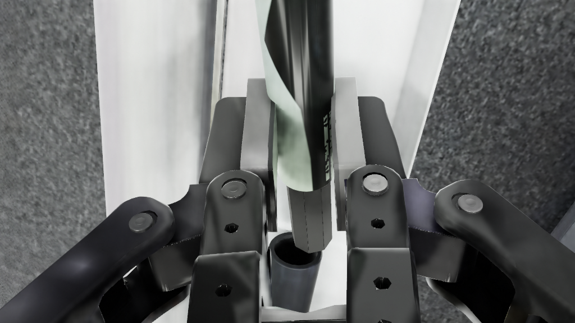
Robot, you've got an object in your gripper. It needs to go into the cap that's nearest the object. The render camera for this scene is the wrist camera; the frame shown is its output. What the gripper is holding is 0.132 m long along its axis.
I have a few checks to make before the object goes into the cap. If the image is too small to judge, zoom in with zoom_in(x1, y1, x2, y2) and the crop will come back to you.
zoom_in(230, 90, 450, 310)
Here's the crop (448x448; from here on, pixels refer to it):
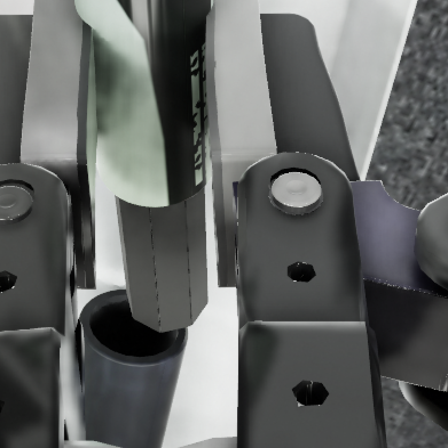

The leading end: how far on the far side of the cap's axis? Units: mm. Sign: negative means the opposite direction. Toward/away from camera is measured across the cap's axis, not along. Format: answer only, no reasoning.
+1

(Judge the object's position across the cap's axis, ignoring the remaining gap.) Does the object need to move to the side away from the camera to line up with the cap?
No

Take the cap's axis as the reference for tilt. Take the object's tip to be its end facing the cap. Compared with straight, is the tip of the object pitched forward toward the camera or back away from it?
The tip is pitched back away from the camera.

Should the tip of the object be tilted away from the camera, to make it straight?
No

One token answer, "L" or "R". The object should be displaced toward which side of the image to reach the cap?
L

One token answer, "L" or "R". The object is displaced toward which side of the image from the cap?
R

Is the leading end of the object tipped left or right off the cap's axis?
Right

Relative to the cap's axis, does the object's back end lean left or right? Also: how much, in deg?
Left, 9 deg

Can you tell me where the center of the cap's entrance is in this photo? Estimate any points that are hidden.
(134, 324)

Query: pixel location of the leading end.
(167, 297)

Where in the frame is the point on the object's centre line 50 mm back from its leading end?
(152, 100)

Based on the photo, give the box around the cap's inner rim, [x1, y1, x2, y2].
[89, 294, 178, 356]

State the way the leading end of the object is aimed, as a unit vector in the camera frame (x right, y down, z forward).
[0.07, 0.64, 0.77]

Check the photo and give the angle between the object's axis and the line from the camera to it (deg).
33 deg

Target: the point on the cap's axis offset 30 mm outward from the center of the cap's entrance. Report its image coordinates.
(159, 185)

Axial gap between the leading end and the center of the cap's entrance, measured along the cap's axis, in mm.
7 mm

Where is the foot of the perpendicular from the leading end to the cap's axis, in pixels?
(139, 296)

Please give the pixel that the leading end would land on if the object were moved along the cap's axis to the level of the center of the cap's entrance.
(161, 325)

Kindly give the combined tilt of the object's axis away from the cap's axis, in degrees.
19 deg
